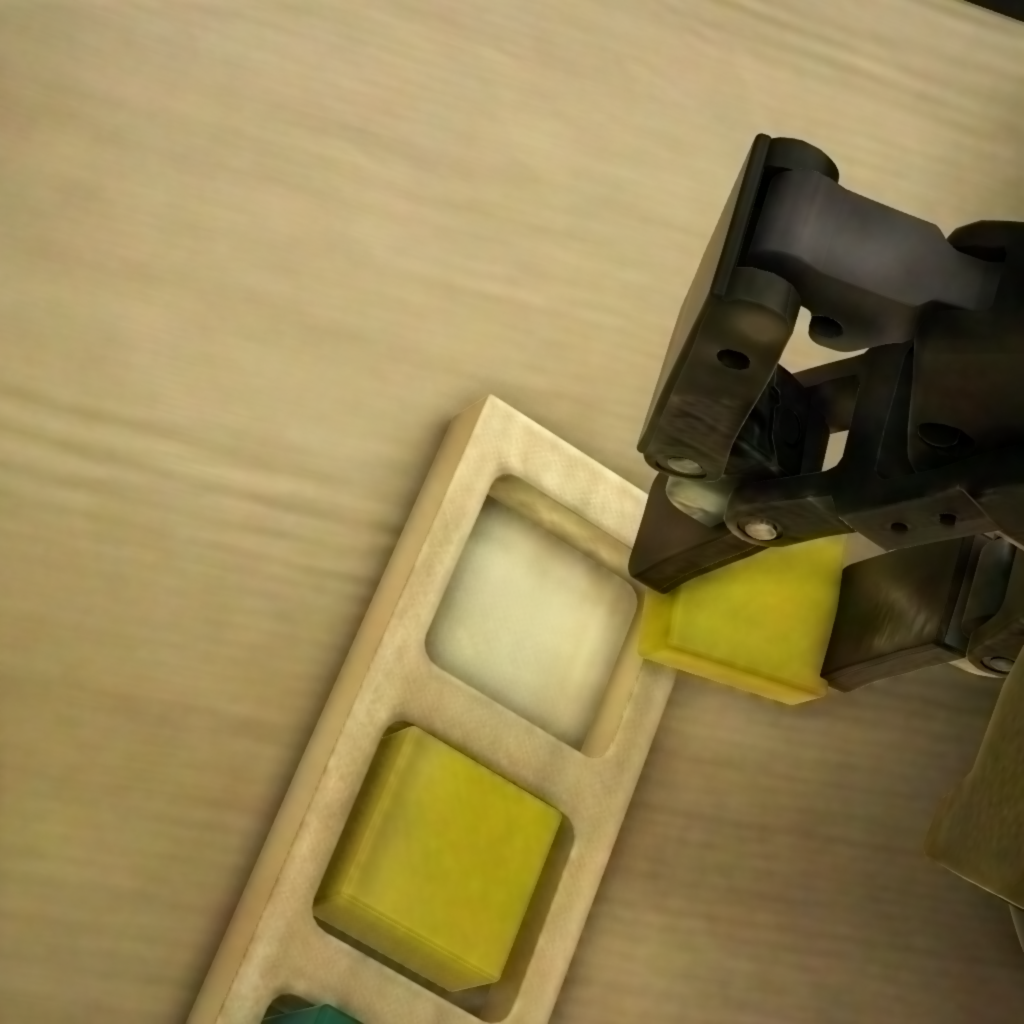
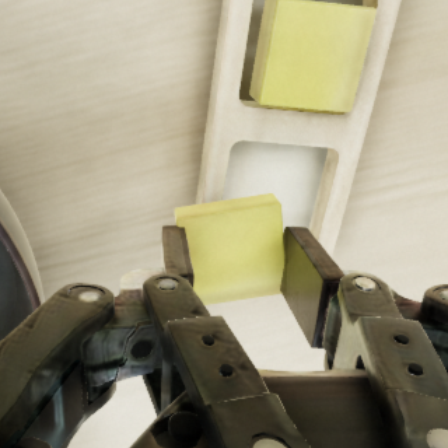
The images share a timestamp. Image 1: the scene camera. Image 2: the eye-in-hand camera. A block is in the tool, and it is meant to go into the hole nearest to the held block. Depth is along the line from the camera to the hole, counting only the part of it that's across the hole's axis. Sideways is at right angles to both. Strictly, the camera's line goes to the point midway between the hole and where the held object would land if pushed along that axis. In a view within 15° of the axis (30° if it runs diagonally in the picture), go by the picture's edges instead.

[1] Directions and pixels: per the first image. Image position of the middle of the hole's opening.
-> (551, 614)

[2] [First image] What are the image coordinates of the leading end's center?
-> (726, 593)

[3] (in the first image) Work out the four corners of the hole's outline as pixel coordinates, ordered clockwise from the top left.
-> (499, 464), (676, 577), (604, 766), (418, 654)

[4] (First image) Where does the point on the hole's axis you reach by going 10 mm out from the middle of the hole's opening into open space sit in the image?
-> (580, 601)

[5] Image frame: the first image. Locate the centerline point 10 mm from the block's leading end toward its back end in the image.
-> (759, 582)

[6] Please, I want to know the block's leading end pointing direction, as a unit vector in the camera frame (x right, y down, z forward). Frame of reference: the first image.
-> [-0.49, 0.22, 0.85]

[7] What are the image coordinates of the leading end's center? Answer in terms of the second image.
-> (228, 244)

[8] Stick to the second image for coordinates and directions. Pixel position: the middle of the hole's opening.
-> (276, 196)

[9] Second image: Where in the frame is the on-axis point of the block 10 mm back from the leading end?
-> (233, 256)

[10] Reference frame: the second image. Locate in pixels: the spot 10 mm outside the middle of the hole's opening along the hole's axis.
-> (283, 207)

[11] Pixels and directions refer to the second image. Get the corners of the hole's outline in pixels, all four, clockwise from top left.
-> (231, 139), (341, 148), (316, 248), (215, 241)

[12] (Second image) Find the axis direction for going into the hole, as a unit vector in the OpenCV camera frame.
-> [-0.05, -0.43, 0.90]

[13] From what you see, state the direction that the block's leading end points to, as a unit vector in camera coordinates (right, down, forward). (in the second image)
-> [-0.03, -0.40, 0.92]

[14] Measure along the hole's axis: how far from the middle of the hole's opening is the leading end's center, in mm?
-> 21.4 mm

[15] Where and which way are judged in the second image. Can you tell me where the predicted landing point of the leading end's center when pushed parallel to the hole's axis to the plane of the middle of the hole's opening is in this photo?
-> (218, 219)

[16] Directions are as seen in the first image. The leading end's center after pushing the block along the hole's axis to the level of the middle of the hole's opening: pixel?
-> (660, 620)

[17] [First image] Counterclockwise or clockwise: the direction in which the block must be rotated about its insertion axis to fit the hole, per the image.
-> clockwise

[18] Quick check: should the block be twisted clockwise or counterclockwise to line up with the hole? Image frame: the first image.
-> clockwise

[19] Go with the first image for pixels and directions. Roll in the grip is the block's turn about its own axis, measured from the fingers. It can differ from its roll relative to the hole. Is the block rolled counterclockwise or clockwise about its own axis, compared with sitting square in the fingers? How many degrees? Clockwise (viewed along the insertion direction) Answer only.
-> 10° counterclockwise

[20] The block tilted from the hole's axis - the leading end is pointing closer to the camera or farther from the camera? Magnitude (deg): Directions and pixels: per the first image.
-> 1° farther

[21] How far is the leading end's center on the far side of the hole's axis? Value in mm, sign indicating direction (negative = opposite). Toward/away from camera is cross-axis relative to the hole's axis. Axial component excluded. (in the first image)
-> +20.8

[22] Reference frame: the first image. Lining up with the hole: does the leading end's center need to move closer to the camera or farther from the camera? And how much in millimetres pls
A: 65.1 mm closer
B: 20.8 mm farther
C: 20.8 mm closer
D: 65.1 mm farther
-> C

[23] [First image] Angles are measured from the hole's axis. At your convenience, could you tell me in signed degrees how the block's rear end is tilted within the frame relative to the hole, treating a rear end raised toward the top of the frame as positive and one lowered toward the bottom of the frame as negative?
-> -2°
